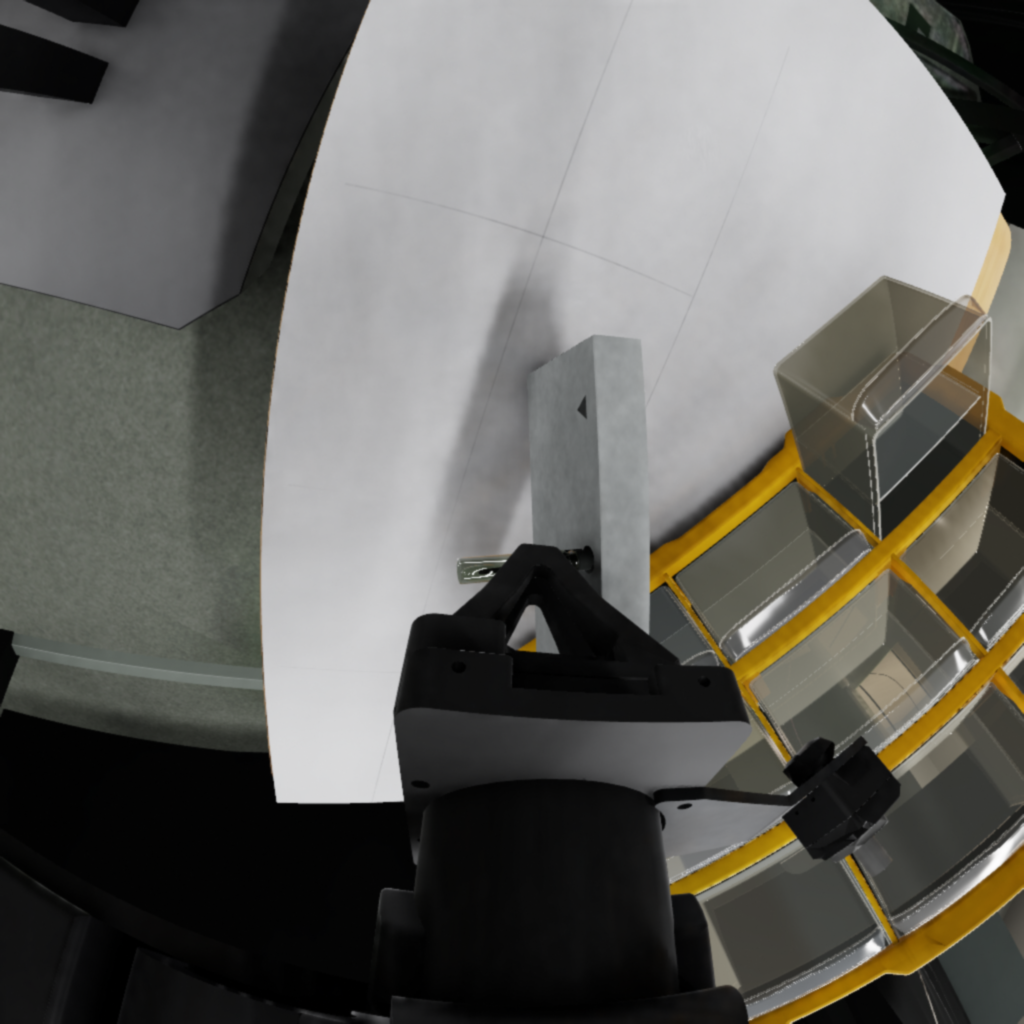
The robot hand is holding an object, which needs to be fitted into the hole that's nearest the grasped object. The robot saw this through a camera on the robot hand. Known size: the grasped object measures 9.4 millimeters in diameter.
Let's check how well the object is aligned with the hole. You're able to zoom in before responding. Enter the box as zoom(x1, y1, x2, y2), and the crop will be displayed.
zoom(510, 500, 610, 600)
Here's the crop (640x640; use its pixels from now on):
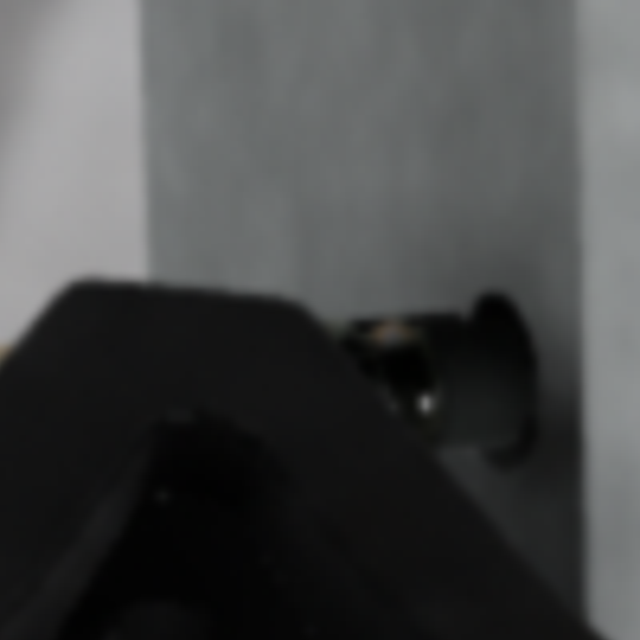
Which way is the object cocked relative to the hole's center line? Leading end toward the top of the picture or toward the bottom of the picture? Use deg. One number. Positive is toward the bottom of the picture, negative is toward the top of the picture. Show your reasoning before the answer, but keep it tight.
Leading end at [508, 381]
10 mm back along its center line: [353, 396]
If it were straight, that would be at [354, 395]
The difference has a component of 0.2 px toward the bottom of the picture
At about 17.02 px/mm, that's 0.2 / 17.02 = 0.0 mm
Its back end leans asin(0.0 / 10) = 0° that way
Answer: 0
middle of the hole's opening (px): [499, 381]
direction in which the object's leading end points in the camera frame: [0.96, -0.06, 0.27]
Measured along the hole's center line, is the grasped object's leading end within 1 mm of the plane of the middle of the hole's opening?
yes
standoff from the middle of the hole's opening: 0.6 mm
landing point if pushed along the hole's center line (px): [516, 380]
